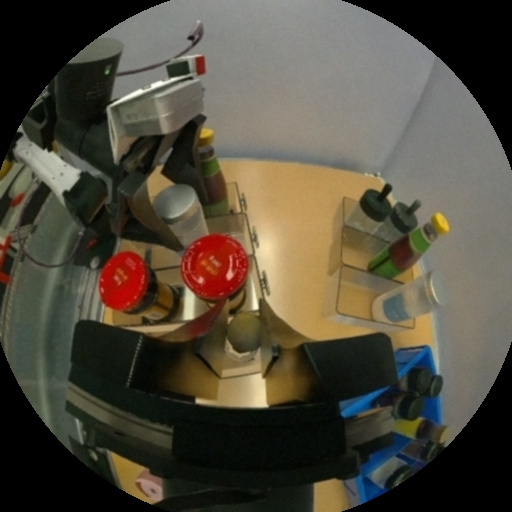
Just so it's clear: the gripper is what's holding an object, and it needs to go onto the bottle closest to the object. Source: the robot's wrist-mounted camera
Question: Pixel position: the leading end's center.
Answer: (247, 328)

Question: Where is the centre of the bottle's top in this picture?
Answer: (241, 344)

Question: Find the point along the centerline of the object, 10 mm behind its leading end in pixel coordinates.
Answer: (246, 331)

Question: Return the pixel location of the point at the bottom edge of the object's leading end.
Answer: (247, 345)

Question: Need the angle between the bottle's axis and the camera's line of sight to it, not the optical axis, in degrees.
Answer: 1

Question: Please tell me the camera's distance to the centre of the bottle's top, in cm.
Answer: 15.2 cm

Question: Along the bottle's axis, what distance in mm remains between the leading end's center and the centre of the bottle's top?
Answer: Unclear when looking along the axis: about 4 to 20 mm. A look from the side would help.

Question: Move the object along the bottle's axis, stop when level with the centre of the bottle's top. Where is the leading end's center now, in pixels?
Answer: (246, 329)

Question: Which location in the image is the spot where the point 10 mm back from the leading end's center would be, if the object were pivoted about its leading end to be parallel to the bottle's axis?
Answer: (247, 327)

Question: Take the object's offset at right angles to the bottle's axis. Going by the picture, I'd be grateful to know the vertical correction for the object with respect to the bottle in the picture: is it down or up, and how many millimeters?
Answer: Down, 12.3 mm

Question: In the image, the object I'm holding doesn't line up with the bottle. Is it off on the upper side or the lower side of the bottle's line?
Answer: upper

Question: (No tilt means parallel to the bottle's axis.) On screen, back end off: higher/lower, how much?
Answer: Lower, 14°

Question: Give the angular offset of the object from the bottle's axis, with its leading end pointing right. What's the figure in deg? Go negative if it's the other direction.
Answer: 2

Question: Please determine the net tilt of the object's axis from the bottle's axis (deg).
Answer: 14
